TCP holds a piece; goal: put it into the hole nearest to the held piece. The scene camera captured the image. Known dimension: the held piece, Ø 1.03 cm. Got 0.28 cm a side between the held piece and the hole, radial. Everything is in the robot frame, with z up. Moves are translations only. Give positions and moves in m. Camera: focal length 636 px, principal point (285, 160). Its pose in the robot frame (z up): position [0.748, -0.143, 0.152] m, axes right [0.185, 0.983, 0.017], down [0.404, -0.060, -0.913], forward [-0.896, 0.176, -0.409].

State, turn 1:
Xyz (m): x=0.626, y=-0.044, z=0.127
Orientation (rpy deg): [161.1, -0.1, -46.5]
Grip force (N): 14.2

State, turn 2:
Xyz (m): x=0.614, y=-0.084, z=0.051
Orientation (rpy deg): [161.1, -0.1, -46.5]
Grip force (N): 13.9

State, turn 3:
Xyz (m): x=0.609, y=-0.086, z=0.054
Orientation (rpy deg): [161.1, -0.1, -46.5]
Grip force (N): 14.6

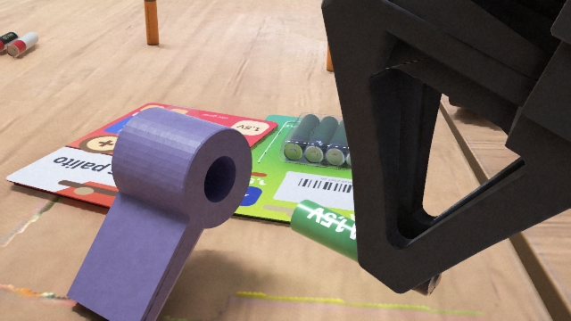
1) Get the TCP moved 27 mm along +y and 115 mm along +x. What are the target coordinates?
x=0.724, y=-0.059, z=0.054
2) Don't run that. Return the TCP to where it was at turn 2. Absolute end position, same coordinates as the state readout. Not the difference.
x=0.614, y=-0.084, z=0.051
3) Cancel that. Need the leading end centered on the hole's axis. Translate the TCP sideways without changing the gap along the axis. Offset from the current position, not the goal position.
x=-0.003, y=0.003, z=0.000
